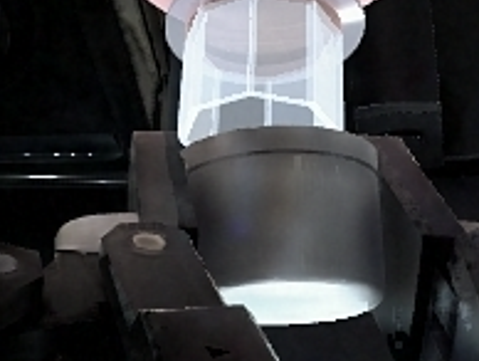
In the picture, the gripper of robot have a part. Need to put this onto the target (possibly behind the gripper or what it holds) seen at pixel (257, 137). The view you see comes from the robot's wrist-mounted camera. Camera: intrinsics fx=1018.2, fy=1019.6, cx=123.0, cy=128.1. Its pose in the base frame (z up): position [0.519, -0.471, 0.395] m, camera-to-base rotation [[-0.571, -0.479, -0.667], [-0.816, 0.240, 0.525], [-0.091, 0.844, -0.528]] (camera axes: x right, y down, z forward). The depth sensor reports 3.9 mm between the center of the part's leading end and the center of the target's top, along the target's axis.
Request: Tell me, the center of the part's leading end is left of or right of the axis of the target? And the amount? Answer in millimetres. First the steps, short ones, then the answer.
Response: Leading end at (273, 159), target at (257, 137)
Gap along the axis ≈ 3.9 mm
Pushed straight on, it lands at (273, 138)
Its miss has a component of 15.7 px right
Scale that way ≈ 6.29 px/mm
Offset = 15.7 / 6.29 = 2.5 mm
So: Right, 2.5 mm
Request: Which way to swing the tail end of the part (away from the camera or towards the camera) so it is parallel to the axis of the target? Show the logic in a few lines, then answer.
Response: Leading end at (273, 159)
20 mm back along its center line: (281, 283)
If it were straight, that would be at (271, 276)
The difference has a component of 9.2 px away from the camera
At about 2.76 px/mm, that's 9.2 / 2.76 = 3.3 mm
Its tail end leans asin(3.3 / 20) = 9° that way, so its leading end points towards the camera
So: Towards
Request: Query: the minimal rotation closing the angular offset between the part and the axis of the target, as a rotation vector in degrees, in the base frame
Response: [1, 11, 0]
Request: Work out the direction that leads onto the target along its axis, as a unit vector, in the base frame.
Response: [0.00, 0.00, -1.00]
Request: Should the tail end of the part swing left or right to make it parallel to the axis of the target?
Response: Left
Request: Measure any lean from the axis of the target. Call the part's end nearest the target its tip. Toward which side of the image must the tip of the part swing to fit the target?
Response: Right
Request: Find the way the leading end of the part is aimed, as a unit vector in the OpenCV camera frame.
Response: [0.00, -0.92, 0.39]
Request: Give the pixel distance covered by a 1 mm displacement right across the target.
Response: 6.3
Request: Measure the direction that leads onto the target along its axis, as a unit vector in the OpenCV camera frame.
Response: [0.09, -0.84, 0.53]
